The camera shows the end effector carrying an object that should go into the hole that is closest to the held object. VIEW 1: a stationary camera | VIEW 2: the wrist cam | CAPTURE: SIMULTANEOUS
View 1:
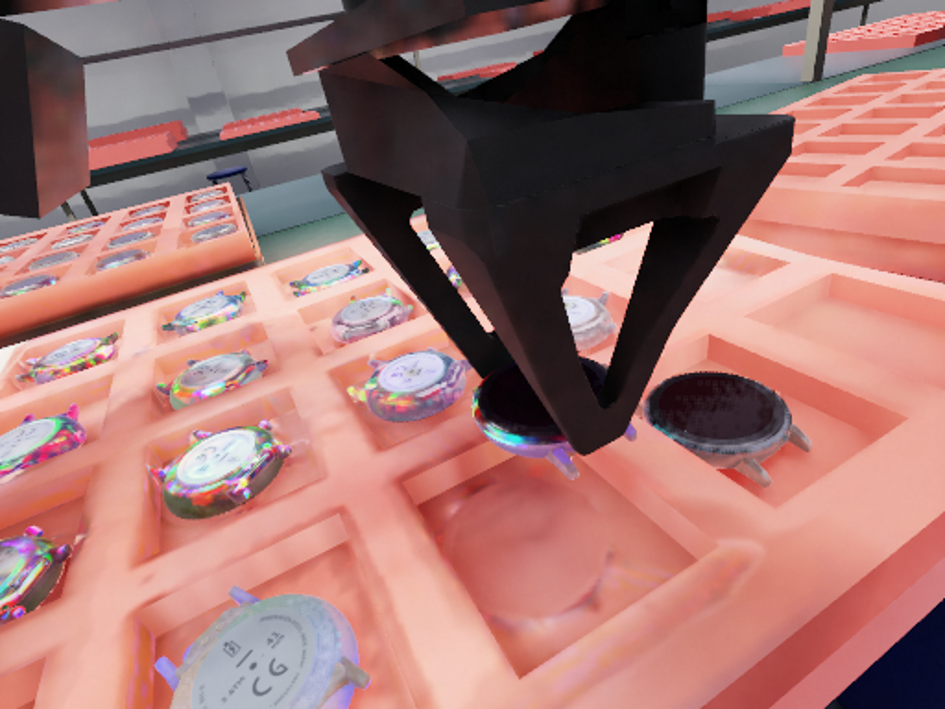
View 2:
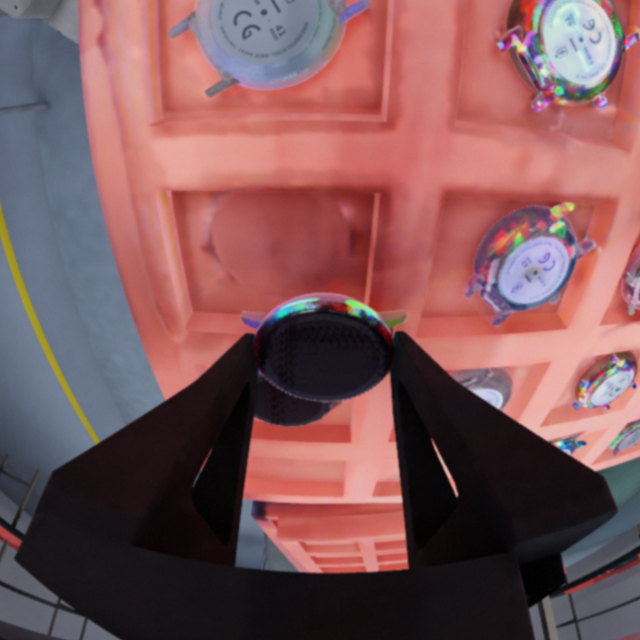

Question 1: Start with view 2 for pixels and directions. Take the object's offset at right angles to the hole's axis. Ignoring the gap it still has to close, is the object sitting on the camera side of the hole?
No
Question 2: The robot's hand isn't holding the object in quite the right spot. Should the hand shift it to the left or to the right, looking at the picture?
It should shift it to the left.
